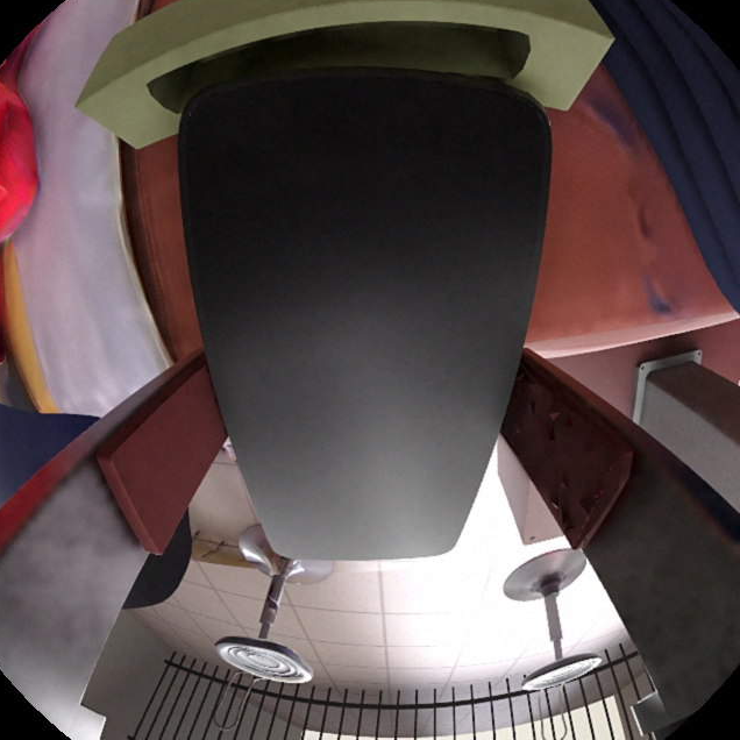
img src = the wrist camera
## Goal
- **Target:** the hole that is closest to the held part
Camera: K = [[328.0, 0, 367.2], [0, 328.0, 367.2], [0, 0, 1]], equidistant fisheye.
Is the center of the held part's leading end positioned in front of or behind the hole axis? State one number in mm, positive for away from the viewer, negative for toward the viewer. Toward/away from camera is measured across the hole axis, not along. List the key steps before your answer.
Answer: Leading end at (367, 70), hole at (323, 53)
Gap along the axis ≈ 3.6 mm
Pushed straight in, it lands at (367, 58)
Its miss has a component of 4.2 px away from the viewer
Scale that way ≈ 3.84 px/mm
Offset = 4.2 / 3.84 = 1.1 mm
Answer: 1.1
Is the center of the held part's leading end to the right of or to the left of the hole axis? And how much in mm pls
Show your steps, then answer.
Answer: Leading end at (367, 70), hole at (323, 53)
Gap along the axis ≈ 3.6 mm
Pushed straight in, it lands at (367, 58)
Its miss has a component of 44.0 px to the right
Scale that way ≈ 5.74 px/mm
Offset = 44.0 / 5.74 = 7.7 mm
Answer: right, 7.7 mm
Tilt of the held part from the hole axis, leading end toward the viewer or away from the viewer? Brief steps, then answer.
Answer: If it were straight, the held part would be seen about 41° from end-on
It's seen about 68° from end-on
Its tail end leans 68 - 41 = 27° away from the viewer, so its leading end points toward the viewer
Answer: toward
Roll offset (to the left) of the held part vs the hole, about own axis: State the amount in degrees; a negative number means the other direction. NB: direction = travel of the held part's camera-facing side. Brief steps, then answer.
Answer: Across its leading end, its midline runs from (202, 89) to (528, 93)
Matched to the hole, that would run from (212, 93) to (537, 88)
So it's rolled about 8° to the right
Answer: -8
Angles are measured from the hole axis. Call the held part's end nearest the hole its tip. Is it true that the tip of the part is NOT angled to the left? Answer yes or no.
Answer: no
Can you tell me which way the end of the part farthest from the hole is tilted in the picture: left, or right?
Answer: Right
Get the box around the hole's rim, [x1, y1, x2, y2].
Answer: [140, 35, 536, 116]
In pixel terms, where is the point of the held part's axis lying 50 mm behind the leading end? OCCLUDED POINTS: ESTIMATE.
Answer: (365, 329)
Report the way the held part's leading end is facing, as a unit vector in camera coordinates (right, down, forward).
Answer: [0.01, -0.86, -0.51]
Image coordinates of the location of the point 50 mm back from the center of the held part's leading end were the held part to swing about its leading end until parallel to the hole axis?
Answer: (367, 361)
